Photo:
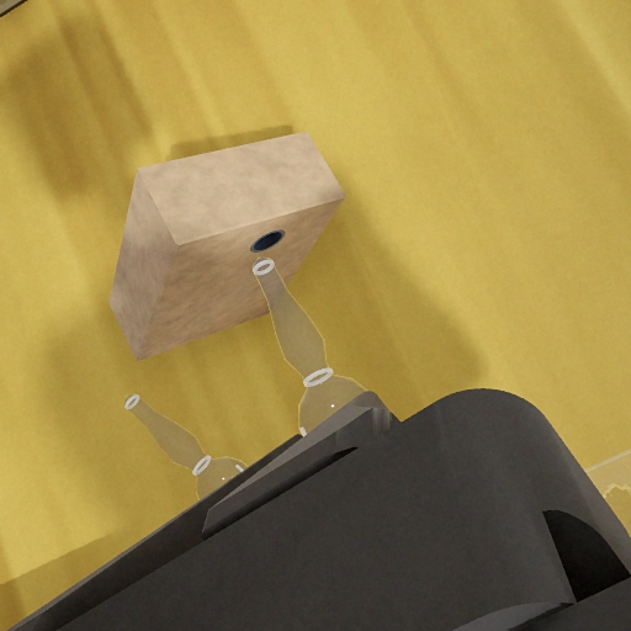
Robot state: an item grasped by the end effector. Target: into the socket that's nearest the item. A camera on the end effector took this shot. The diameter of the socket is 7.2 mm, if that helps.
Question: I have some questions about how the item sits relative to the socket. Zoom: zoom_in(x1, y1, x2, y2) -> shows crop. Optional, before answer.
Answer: zoom_in(170, 230, 370, 430)
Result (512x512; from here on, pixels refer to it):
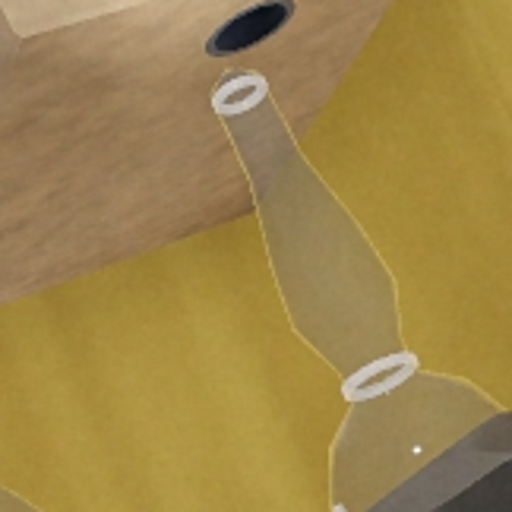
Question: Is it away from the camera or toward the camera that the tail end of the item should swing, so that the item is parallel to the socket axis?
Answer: Away
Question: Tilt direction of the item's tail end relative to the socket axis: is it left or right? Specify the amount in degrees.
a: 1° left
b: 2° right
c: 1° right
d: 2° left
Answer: d
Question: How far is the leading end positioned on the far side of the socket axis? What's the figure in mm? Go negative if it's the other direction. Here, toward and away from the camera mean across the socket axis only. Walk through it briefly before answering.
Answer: Leading end at [226, 68], socket at [250, 27]
Gap along the axis ≈ 1.1 mm
Pushed straight in, it lands at [220, 57]
Its miss has a component of 11.7 px away from the camera
Scale that way ≈ 4.13 px/mm
Offset = 11.7 / 4.13 = 2.8 mm
=> +2.8
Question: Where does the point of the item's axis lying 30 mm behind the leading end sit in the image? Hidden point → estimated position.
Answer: [369, 356]
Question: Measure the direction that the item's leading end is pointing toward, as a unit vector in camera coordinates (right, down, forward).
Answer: [-0.43, -0.82, 0.38]
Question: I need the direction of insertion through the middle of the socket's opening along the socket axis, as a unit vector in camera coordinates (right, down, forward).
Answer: [-0.47, -0.85, 0.24]
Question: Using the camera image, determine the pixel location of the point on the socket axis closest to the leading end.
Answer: [256, 38]
